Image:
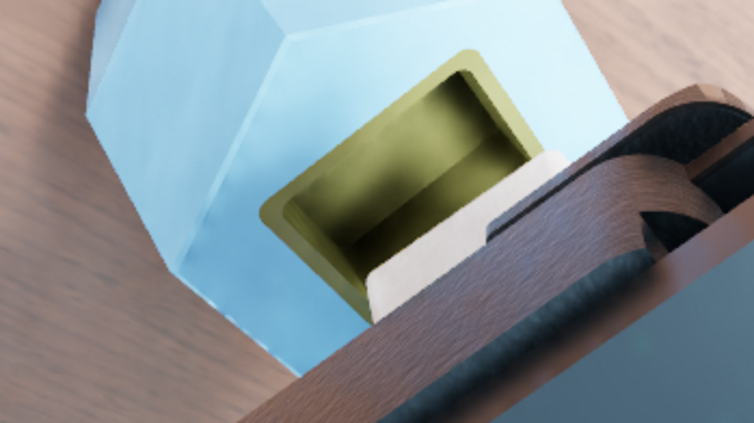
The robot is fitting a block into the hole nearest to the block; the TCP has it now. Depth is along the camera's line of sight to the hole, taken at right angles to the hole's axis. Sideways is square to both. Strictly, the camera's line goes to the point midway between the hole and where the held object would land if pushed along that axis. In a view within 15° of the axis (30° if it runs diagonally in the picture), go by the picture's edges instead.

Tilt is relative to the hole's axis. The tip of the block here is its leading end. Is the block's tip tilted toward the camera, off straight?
No.

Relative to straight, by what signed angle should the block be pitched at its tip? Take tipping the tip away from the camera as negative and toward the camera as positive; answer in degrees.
+13°

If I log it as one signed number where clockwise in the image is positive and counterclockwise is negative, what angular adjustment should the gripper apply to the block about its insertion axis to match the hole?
6°

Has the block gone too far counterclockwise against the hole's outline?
Yes

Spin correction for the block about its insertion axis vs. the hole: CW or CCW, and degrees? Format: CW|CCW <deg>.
CW 6

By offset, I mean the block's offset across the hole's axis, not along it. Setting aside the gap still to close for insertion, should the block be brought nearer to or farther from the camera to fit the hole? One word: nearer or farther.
nearer

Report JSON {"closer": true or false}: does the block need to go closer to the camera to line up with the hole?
{"closer": true}

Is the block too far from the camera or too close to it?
Too far from the camera, by 2.1 mm.

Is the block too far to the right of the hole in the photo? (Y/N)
Y

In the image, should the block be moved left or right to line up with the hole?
Left

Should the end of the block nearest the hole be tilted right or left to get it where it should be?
left

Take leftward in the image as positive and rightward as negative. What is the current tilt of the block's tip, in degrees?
-12°
